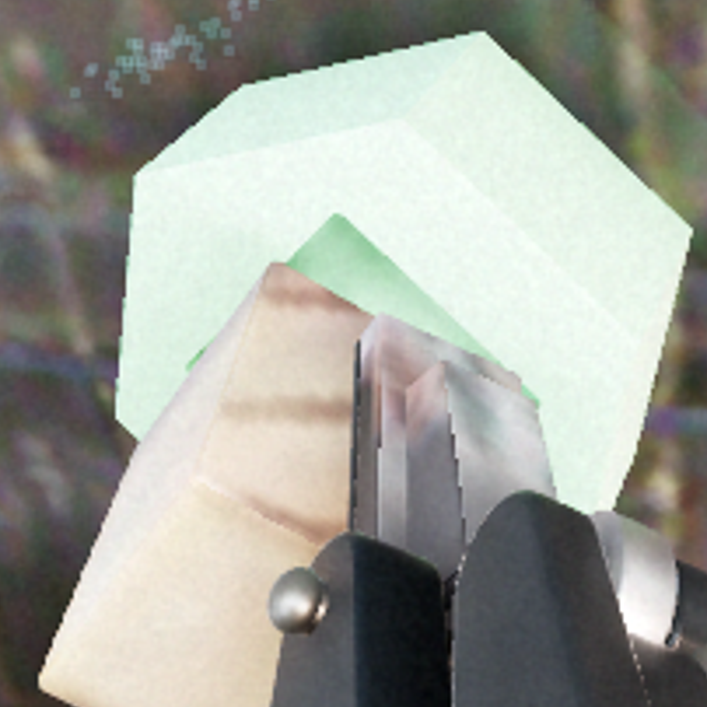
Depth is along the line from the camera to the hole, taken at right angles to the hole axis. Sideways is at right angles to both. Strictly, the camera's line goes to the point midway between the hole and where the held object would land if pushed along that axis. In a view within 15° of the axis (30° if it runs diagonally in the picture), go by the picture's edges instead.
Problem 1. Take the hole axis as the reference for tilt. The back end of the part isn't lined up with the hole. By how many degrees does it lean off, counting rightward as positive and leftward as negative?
+13.8°

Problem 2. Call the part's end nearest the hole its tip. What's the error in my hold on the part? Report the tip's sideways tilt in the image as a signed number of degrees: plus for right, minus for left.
-13.8°

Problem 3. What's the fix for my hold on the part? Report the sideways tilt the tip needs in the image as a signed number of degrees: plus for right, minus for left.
13.8°

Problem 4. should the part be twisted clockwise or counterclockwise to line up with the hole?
clockwise

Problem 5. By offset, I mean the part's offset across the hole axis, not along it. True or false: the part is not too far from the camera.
True
